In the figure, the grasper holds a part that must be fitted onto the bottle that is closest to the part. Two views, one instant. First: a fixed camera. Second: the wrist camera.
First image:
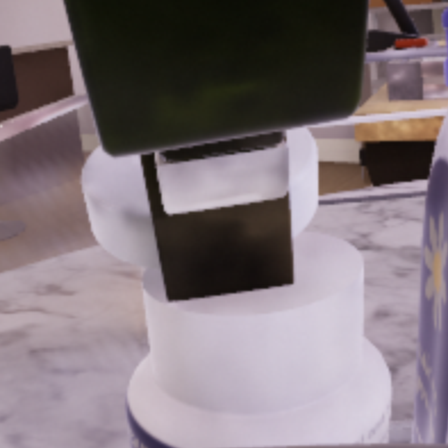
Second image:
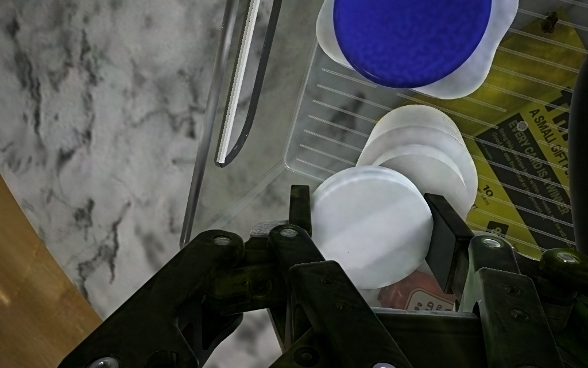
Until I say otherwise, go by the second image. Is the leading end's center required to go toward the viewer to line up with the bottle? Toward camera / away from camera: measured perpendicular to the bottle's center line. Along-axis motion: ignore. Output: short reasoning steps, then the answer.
The second image: leading end at (364, 222), bottle at (412, 205)
The first image: leading end at (203, 202), bottle at (252, 265)
Let g be the gap along the axis, d the offset away from the second image's camera, and s the offset to the right in the second image
s ≈ -16.8 mm
In the second image it looks 7.1 mm out along the axis: 0.36 g + 0.92 d + 0.13 s = 7.1
In the first image it looks 13.7 mm out along the axis: 0.93 g - 0.05 d - 0.37 s = 13.7
Solving: g = 8.4 mm, d = 6.8 mm
=> yes
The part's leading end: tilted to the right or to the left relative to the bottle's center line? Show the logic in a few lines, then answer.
Leading end at (364, 222)
10 mm back along its center line: (368, 235)
If it were straight, that would be at (361, 232)
The difference has a component of 7.3 px to the right
At about 2.8 px/mm, that's 7.3 / 2.8 = 2.6 mm
Its tail end leans asin(2.6 / 10) = 15° that way, so its leading end points to the left
=> left
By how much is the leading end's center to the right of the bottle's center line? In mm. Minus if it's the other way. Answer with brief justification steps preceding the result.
Leading end at (364, 222), bottle at (412, 205)
Gap along the axis ≈ 8.4 mm
Pushed straight on, it lands at (366, 213)
Its miss has a component of 43.6 px to the left
Scale that way ≈ 2.6 px/mm
Offset = 43.6 / 2.6 = 16.8 mm
=> -16.8
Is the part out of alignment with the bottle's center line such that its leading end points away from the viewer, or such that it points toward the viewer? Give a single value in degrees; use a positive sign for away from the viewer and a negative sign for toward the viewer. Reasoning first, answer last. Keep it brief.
Leading end at (364, 222)
10 mm back along its center line: (368, 235)
If it were straight, that would be at (361, 232)
The difference has a component of 1.2 px away from the viewer
At about 2.51 px/mm, that's 1.2 / 2.51 = 0.5 mm
Its tail end leans asin(0.5 / 10) = 3° that way, so its leading end points toward the viewer
=> -3
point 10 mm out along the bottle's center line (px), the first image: (248, 213)
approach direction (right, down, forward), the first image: [0.14, 0.97, 0.19]
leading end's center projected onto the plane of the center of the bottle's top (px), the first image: (207, 241)
